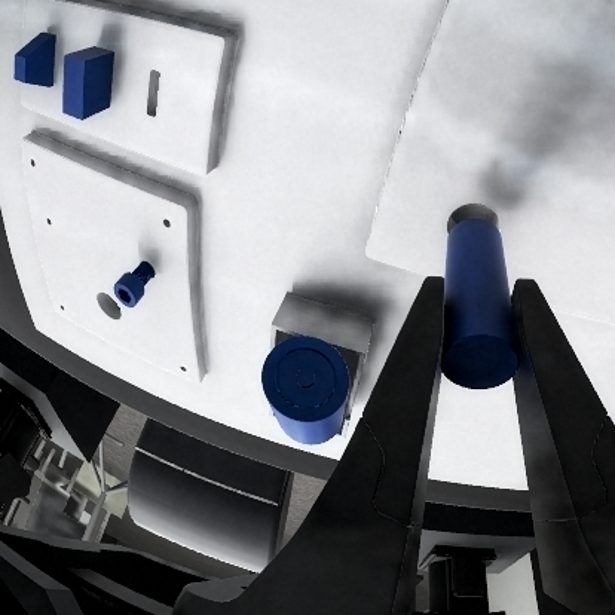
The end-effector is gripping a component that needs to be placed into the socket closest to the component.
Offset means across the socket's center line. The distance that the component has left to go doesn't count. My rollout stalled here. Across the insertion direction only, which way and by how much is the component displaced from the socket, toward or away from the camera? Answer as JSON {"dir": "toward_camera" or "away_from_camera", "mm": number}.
{"dir": "toward_camera", "mm": 2}
